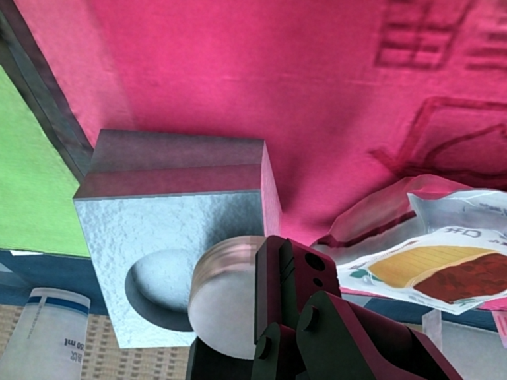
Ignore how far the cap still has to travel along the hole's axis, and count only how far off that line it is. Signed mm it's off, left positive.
-24 mm
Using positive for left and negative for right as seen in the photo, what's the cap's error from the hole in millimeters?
-24 mm
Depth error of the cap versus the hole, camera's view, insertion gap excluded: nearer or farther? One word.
nearer
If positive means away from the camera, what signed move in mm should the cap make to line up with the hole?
+18 mm
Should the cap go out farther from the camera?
Yes
